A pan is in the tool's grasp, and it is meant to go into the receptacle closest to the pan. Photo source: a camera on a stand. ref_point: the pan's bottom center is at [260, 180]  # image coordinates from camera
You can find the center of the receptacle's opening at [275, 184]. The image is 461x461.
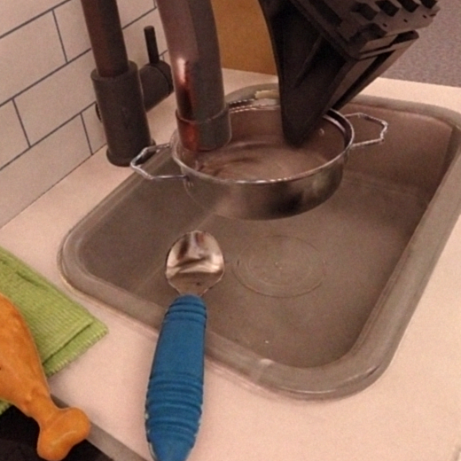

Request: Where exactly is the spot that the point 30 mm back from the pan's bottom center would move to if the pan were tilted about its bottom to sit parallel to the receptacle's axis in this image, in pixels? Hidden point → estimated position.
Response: [257, 138]
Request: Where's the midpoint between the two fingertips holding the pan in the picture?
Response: [292, 136]
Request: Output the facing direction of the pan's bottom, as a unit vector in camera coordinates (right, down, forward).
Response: [0.18, 0.85, 0.50]
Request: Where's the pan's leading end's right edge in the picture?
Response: [336, 177]
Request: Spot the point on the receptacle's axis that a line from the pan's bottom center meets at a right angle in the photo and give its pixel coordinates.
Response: [275, 179]
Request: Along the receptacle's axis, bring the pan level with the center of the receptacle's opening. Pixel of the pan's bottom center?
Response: [260, 185]
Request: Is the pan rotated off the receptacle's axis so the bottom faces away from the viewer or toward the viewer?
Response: Toward
